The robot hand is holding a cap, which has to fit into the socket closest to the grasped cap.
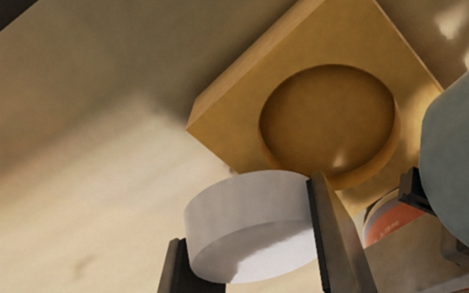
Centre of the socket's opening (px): (329, 133)
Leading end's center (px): (252, 209)
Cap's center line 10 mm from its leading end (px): (257, 232)
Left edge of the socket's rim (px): (257, 135)
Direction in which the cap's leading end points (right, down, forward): [-0.25, -0.85, 0.46]
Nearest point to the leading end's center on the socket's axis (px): (333, 154)
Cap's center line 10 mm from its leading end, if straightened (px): (251, 226)
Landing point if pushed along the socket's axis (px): (254, 185)
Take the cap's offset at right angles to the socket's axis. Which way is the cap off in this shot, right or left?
It's off to the left.
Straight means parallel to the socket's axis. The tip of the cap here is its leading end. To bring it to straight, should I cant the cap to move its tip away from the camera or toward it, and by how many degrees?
Tip away from the camera, 24°
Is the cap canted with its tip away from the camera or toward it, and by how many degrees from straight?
Tip toward the camera, 24°
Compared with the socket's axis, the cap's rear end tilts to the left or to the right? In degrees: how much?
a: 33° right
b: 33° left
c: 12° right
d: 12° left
c
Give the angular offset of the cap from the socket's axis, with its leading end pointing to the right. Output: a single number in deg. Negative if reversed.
-12
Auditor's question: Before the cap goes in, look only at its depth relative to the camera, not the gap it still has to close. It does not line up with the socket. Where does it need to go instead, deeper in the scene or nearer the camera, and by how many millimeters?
Nearer the camera, 23.2 mm
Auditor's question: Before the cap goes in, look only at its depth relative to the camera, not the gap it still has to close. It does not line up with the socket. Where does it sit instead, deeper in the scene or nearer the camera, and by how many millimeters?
Deeper in the scene, 23.2 mm
